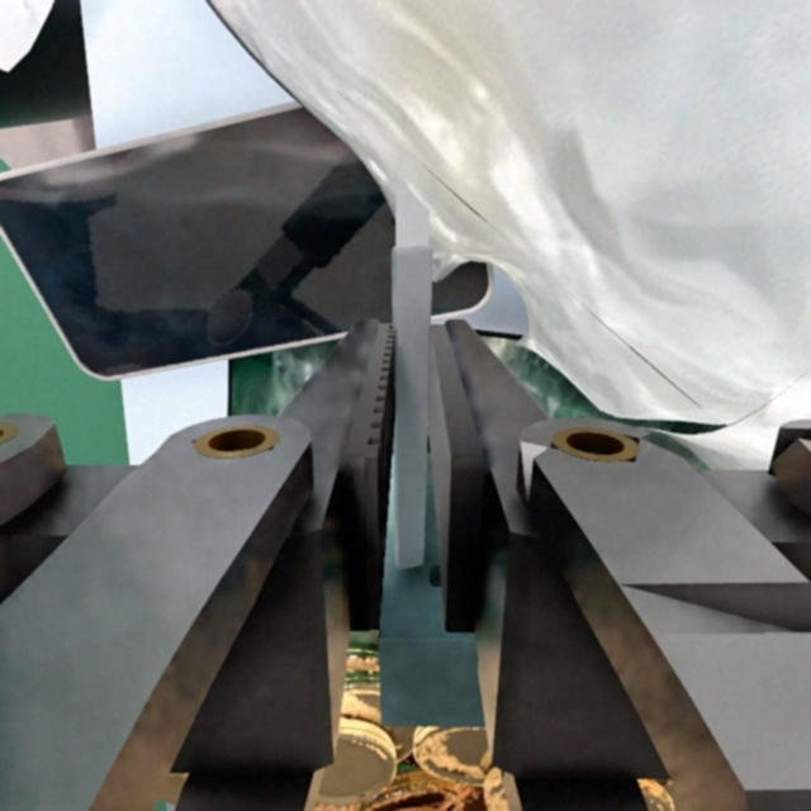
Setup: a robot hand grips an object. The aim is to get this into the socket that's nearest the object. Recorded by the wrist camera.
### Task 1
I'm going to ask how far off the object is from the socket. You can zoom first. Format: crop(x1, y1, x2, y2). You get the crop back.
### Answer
crop(300, 440, 510, 650)
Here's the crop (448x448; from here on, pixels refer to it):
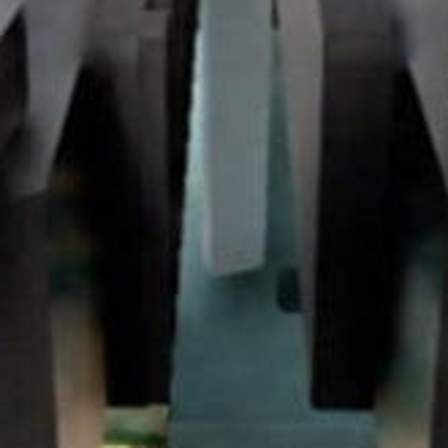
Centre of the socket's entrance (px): (320, 290)
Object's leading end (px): (233, 264)
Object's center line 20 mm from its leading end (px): (234, 143)
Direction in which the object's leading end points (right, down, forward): [0.00, 0.84, 0.54]
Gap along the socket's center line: 3 mm
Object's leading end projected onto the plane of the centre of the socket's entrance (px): (233, 282)
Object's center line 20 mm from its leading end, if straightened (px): (236, 140)
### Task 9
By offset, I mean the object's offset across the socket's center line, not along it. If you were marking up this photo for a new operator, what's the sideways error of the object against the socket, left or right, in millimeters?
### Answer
Left, 11 mm
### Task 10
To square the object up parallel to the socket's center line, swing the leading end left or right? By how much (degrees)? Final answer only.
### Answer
0 degrees
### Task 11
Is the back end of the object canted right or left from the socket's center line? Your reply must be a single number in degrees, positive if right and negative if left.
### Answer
0
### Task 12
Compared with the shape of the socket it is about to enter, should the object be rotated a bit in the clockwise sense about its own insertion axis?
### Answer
Yes
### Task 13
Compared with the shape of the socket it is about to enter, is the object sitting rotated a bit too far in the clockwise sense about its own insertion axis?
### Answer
No
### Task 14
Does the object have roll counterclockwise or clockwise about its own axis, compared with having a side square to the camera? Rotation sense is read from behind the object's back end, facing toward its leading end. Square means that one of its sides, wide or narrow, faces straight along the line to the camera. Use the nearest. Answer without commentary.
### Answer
Counterclockwise
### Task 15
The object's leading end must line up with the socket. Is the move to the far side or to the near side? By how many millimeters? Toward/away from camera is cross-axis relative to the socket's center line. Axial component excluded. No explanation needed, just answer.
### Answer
0 mm
